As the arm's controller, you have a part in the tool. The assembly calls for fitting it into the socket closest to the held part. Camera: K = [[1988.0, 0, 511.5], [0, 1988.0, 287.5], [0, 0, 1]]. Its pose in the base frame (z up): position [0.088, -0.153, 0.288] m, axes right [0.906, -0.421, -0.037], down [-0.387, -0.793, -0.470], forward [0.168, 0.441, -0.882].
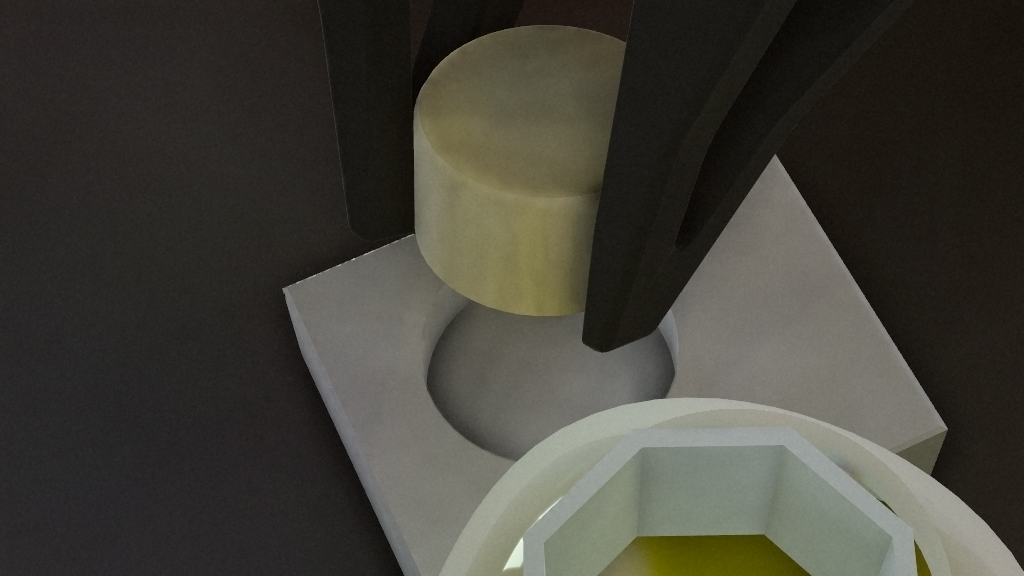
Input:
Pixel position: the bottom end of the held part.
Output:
[543, 222]
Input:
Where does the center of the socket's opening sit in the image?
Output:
[549, 346]
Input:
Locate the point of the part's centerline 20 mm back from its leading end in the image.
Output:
[548, 109]
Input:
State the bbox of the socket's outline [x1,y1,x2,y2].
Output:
[420, 235, 677, 463]
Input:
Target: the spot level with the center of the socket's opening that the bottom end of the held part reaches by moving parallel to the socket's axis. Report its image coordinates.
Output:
[549, 344]
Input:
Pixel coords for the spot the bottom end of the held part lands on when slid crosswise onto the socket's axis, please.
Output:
[543, 224]
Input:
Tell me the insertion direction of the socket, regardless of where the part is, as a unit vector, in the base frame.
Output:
[0.00, 0.00, -1.00]
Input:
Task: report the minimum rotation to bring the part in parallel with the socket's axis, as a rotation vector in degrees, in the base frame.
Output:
[12, -9, 0]
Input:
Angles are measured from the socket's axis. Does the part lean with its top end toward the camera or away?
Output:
away
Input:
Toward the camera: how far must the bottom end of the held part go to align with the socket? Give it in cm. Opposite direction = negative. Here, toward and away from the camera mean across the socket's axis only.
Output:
+0.03
